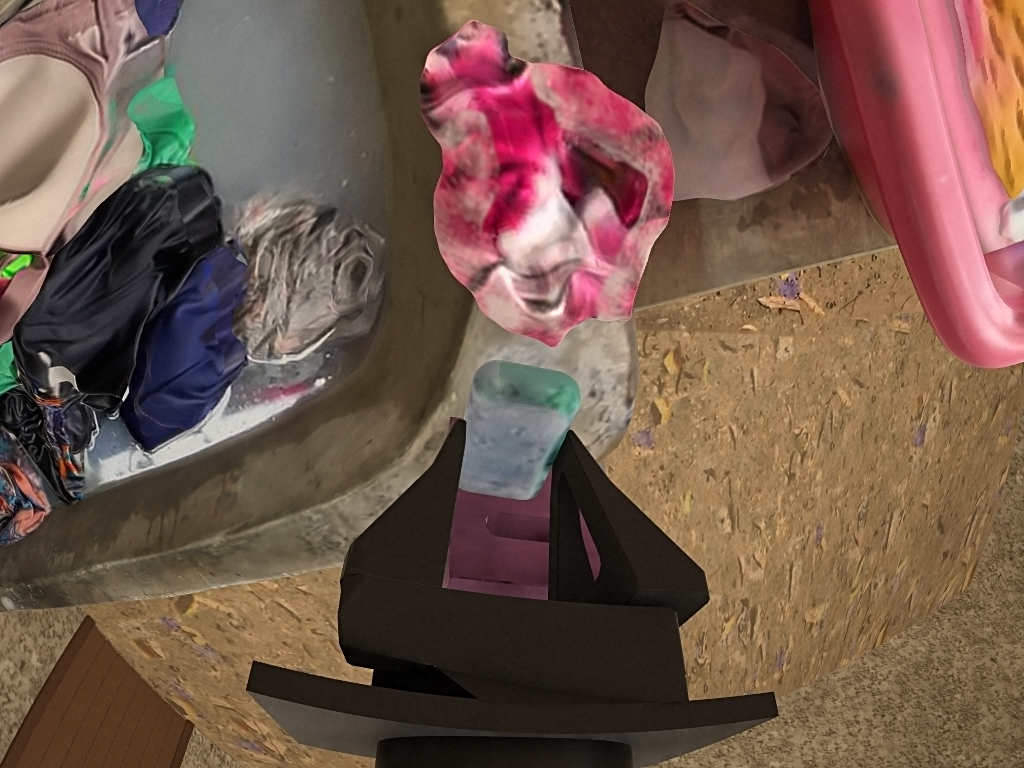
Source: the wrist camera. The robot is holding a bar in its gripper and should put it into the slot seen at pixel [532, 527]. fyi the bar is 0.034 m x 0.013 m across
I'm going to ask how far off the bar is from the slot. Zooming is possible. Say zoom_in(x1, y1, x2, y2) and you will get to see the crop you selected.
zoom_in(300, 260, 660, 620)
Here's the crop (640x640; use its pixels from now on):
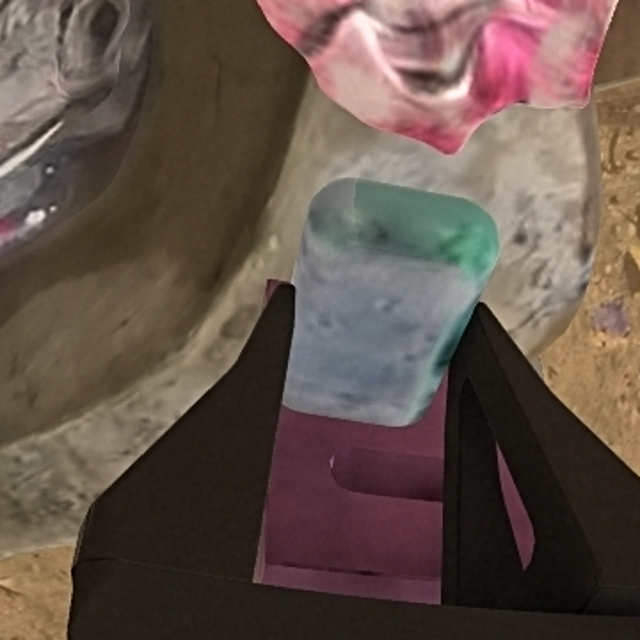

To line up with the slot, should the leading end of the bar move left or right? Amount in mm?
right, 19.0 mm

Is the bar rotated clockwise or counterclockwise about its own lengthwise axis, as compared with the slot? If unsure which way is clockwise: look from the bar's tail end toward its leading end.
clockwise

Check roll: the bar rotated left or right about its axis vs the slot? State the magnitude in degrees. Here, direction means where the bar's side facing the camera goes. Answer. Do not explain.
left, 3 degrees

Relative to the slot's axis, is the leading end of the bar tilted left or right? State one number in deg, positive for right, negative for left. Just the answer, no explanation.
-4

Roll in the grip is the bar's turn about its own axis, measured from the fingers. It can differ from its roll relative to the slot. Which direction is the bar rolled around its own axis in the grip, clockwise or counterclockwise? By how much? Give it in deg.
clockwise, 1 degree

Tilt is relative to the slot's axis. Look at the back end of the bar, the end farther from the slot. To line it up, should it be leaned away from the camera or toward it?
Away

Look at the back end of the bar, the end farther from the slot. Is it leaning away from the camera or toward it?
Toward it
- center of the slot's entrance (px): (413, 476)
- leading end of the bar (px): (345, 403)
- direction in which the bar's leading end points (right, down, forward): [-0.21, 0.69, 0.69]
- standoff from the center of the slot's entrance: 13.9 mm
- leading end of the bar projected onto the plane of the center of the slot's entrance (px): (332, 453)
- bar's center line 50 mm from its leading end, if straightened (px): (399, 191)
